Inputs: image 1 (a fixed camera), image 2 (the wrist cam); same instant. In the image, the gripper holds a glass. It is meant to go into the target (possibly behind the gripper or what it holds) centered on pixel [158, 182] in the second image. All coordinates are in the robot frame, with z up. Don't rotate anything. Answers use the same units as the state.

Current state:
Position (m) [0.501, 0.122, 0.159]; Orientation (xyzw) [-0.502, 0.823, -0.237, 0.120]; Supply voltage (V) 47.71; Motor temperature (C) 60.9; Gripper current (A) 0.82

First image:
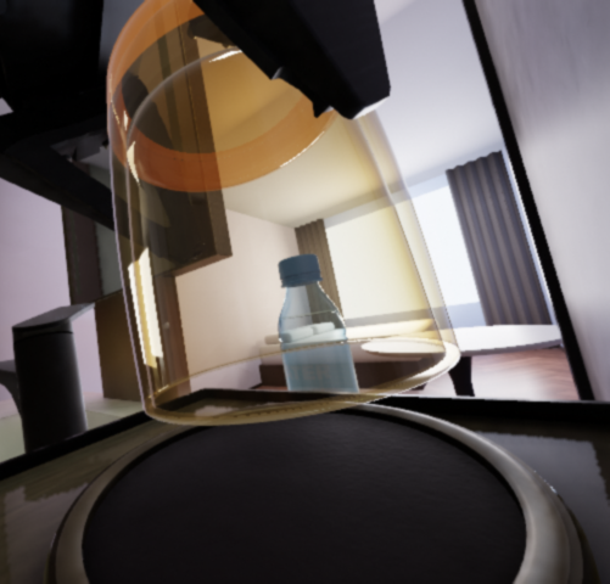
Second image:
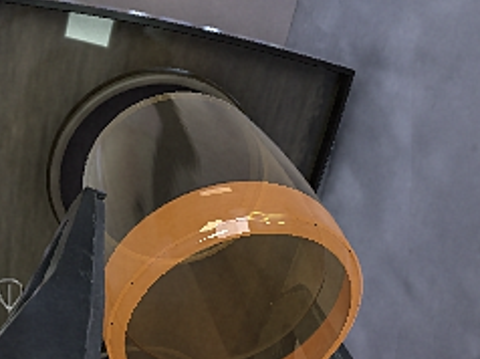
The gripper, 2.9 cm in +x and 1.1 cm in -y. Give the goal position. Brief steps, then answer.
Now at [0.501, 0.122, 0.159]
Move by [0.029, -0.011, 0.000]
x: 0.501 + 0.029 = 0.530
y: 0.122 - 0.011 = 0.111
z: 0.159 + 0.000 = 0.159
Answer: [0.530, 0.111, 0.159]
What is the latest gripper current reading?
0.82 A
